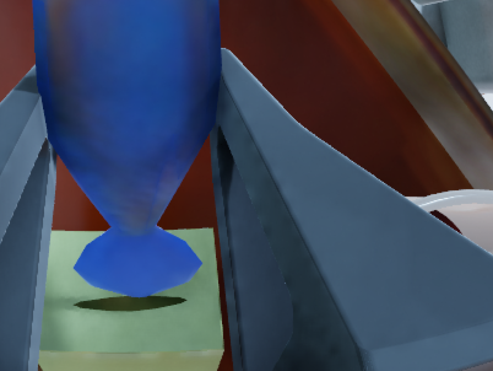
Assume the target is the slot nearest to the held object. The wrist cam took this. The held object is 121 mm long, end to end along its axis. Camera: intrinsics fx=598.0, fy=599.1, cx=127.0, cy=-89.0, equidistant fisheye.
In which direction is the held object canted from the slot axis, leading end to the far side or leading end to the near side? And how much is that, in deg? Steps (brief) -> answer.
Leading end at (139, 292)
50 mm back along its center line: (136, 215)
If it were straight, that would be at (134, 209)
The difference has a component of 5.6 px to the near side
At about 3.77 px/mm, that's 5.6 / 3.77 = 1.5 mm
Its back end leans asin(1.5 / 50) = 2° that way, so its leading end points to the far side
Final answer: 2° to the far side

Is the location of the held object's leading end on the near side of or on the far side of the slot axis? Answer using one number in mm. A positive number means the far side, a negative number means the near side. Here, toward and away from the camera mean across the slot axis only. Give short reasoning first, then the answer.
Leading end at (139, 292), slot at (130, 303)
Gap along the axis ≈ 16.7 mm
Pushed straight in, it lands at (140, 311)
Its miss has a component of 9.0 px to the near side
Scale that way ≈ 2.81 px/mm
Offset = 9.0 / 2.81 = 3.2 mm
Final answer: -3.2

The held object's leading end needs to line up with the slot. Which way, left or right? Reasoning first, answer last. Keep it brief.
Leading end at (139, 292), slot at (130, 303)
Gap along the axis ≈ 16.7 mm
Pushed straight in, it lands at (140, 311)
Its miss has a component of 9.8 px right
Scale that way ≈ 3.23 px/mm
Offset = 9.8 / 3.23 = 3.0 mm
Final answer: Left

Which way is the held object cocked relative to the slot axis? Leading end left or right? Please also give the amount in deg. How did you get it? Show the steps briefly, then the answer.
Leading end at (139, 292)
50 mm back along its center line: (136, 215)
If it were straight, that would be at (134, 209)
The difference has a component of 1.5 px right
At about 4.53 px/mm, that's 1.5 / 4.53 = 0.3 mm
Its back end leans asin(0.3 / 50) = 0° that way
Final answer: 0°
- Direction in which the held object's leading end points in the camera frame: [0.03, 0.84, 0.54]
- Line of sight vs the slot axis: 21°
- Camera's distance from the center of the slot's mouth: 20.0 cm
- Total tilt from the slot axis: 2°
